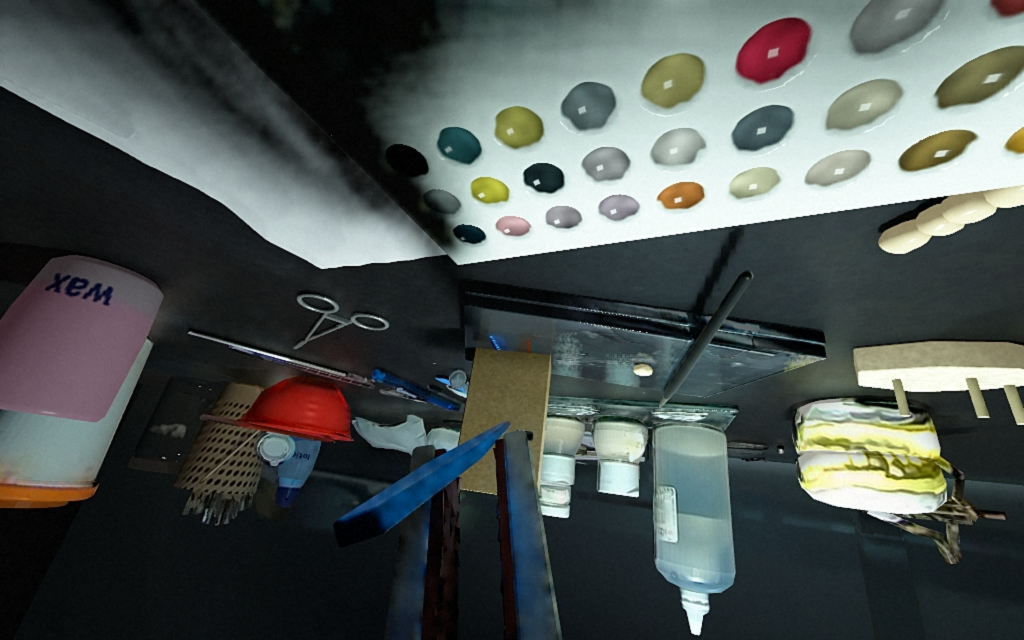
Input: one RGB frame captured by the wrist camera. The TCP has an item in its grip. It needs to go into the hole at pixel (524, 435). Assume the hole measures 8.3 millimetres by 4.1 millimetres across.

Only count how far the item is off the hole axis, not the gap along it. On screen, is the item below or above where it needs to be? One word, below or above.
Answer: above
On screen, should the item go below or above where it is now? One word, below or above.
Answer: below
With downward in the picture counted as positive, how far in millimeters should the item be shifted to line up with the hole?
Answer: +2.9 mm
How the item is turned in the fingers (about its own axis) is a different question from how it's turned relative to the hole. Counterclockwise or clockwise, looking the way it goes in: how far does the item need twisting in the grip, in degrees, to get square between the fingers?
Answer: clockwise, 11.9 degrees
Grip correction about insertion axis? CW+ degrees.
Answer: +11.9°
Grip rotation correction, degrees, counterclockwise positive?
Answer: -11.9°
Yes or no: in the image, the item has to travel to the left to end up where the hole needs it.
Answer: No
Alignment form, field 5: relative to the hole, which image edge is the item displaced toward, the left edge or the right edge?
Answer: Left edge
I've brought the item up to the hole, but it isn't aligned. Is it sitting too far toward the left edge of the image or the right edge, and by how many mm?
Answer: The left edge, 7.8 mm
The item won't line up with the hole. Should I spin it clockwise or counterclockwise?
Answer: Spin it 27.4° clockwise.
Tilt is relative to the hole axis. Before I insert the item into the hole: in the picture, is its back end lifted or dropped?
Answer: Dropped
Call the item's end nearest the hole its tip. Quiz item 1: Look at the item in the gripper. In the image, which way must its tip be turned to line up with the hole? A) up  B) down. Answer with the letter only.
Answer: B
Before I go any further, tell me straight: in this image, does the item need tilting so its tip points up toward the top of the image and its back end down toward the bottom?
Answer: No
